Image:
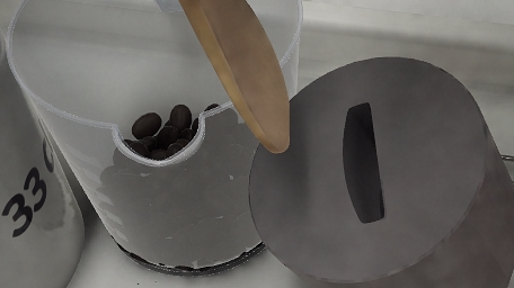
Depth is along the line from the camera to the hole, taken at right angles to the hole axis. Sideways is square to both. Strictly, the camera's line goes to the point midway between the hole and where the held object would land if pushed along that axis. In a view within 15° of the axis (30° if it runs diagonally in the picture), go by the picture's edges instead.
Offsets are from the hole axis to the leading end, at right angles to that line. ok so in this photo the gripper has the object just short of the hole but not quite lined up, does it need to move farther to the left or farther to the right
farther to the right
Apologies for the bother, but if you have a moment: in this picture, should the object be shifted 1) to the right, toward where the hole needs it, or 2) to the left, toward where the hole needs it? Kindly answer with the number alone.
1
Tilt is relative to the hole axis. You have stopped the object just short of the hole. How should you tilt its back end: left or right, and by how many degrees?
Left, 5°
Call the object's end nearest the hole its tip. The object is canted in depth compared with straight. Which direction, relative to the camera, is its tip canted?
Toward the camera
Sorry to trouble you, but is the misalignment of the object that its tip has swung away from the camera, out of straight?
No
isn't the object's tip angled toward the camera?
yes
